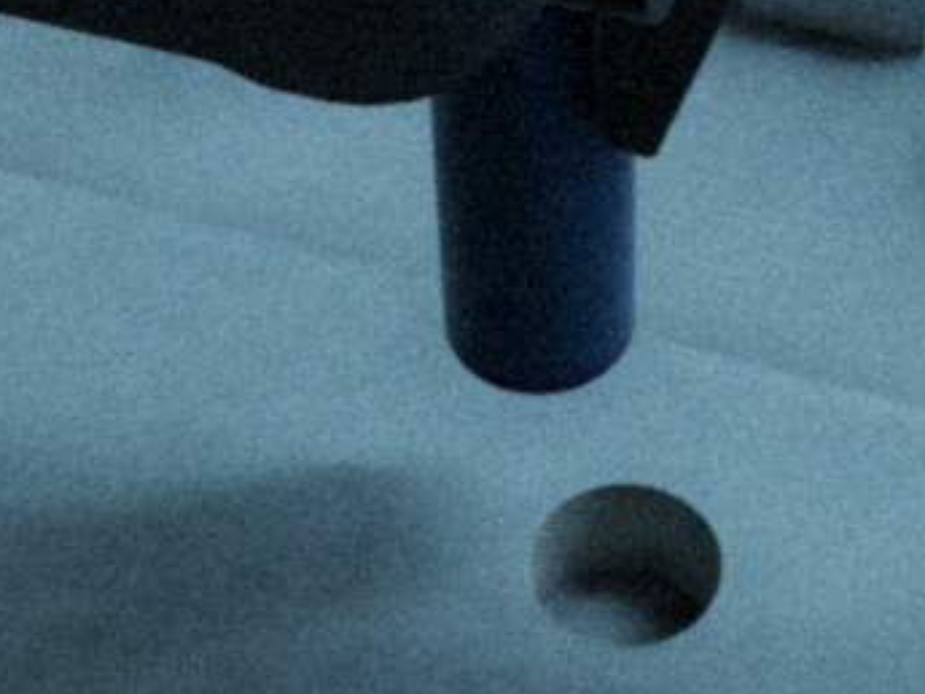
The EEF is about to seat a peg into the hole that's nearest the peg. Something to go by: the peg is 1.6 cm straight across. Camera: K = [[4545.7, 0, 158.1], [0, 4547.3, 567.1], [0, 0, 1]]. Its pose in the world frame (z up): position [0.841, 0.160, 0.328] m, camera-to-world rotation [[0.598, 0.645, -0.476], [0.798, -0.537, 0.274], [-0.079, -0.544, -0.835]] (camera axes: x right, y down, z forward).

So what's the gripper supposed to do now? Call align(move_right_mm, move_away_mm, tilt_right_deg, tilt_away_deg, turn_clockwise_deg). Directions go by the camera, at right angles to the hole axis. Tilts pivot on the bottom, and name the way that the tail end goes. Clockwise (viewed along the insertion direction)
align(7.2, -7.7, 1, -1, 0)
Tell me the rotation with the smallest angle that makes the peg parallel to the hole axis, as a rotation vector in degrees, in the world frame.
[0, 1, 0]
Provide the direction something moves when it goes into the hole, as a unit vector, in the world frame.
[0.00, 0.00, -1.00]
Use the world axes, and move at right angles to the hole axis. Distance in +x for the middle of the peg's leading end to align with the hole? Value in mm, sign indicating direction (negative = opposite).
10
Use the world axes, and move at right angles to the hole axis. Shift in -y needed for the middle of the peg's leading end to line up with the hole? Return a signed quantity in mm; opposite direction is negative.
-1
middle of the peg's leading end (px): [539, 320]
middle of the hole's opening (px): [624, 563]
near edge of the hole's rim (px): [624, 645]
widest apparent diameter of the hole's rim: 191 px
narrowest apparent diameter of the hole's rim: 160 px
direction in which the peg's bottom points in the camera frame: [0.09, 0.55, 0.83]
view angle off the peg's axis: 37°
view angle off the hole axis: 33°
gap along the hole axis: 26 mm
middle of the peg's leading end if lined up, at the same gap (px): [626, 394]
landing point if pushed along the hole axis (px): [542, 491]
